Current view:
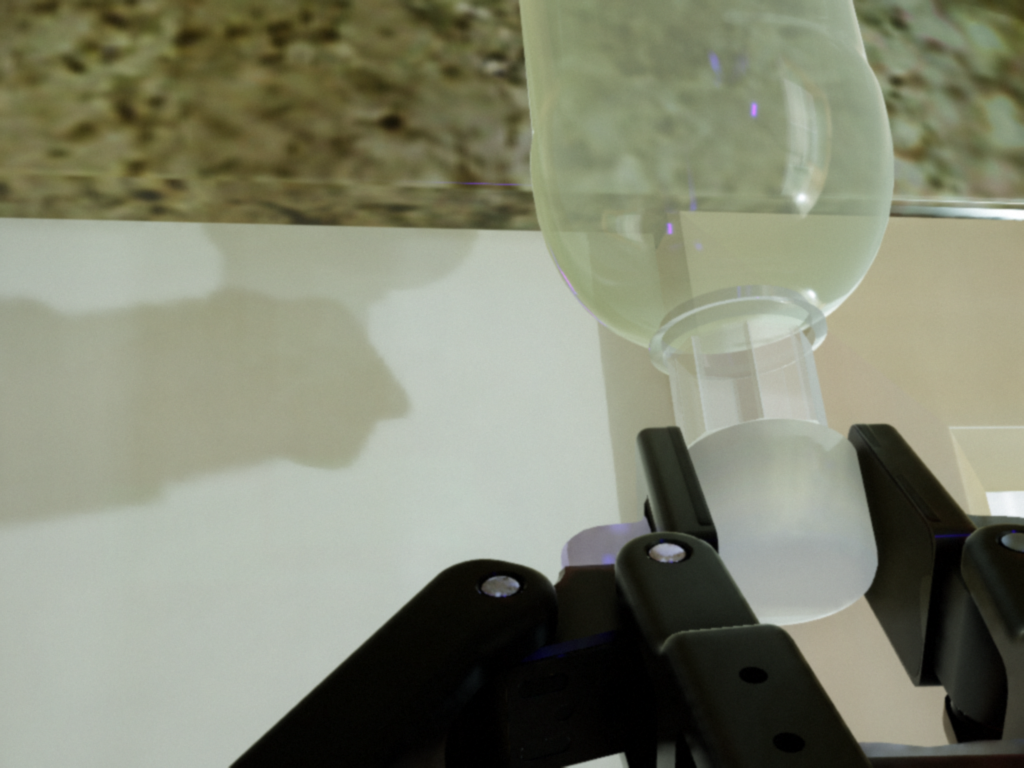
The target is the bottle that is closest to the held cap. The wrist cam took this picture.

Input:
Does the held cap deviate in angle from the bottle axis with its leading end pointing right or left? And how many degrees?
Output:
Right, 1°
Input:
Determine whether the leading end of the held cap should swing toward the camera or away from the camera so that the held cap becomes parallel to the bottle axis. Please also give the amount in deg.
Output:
Toward, 16°
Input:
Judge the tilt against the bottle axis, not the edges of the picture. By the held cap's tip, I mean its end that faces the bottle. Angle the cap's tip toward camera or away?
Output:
toward
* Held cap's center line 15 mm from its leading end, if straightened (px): (780, 570)
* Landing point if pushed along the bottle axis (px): (758, 444)
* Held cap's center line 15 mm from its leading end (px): (778, 560)
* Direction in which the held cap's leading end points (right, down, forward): [0.01, -0.78, 0.63]
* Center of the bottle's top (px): (754, 445)
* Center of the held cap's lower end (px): (763, 473)
